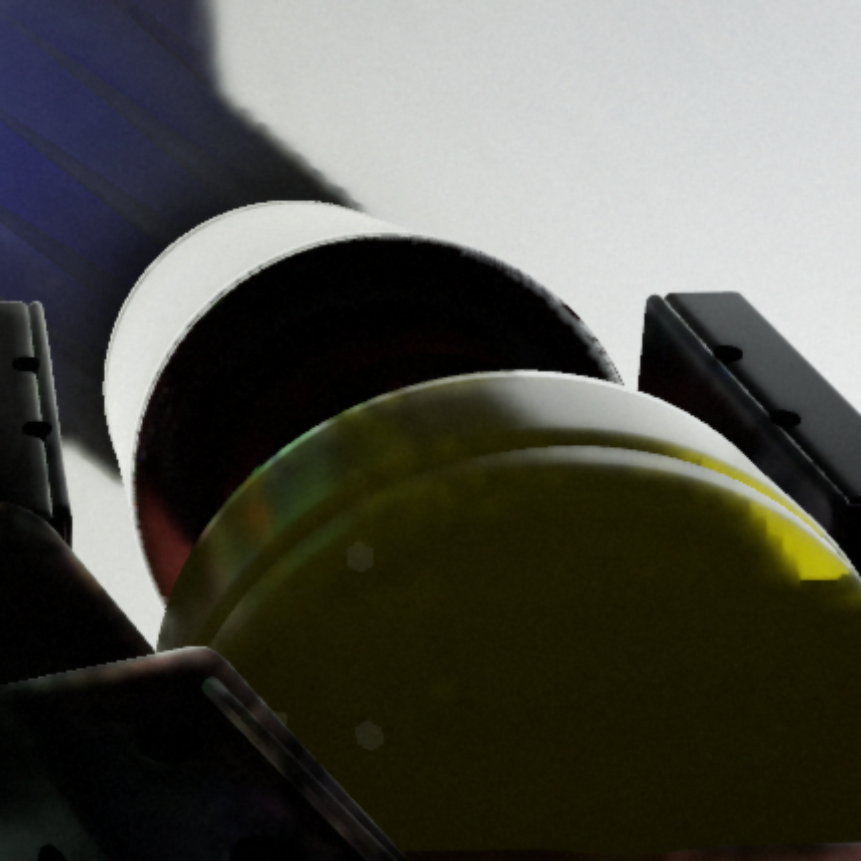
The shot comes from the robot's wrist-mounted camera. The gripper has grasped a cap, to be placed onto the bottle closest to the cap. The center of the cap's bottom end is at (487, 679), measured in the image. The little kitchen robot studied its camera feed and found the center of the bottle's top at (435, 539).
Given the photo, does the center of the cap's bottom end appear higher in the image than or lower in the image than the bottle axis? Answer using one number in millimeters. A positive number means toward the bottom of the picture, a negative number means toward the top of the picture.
-3
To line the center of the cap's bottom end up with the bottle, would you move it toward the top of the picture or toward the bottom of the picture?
Down
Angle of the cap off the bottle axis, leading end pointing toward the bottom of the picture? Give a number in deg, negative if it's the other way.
-16
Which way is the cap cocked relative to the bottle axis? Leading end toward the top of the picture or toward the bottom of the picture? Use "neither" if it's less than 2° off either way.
Up
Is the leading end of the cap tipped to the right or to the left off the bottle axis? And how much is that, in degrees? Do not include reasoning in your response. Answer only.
3° left
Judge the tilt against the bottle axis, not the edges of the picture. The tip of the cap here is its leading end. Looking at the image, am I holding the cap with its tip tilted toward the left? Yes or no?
Yes
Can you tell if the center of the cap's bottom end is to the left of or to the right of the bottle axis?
Left
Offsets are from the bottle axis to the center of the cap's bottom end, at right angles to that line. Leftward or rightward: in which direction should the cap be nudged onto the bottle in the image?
Rightward
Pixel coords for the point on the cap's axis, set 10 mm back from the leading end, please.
(534, 776)
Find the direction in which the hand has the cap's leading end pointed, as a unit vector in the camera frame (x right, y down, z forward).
[0.00, -0.32, 0.95]
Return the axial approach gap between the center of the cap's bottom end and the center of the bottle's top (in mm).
58
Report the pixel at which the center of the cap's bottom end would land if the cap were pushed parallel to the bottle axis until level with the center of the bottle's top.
(343, 500)
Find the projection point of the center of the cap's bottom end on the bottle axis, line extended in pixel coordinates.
(621, 737)
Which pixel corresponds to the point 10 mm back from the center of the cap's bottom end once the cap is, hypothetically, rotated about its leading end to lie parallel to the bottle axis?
(527, 728)
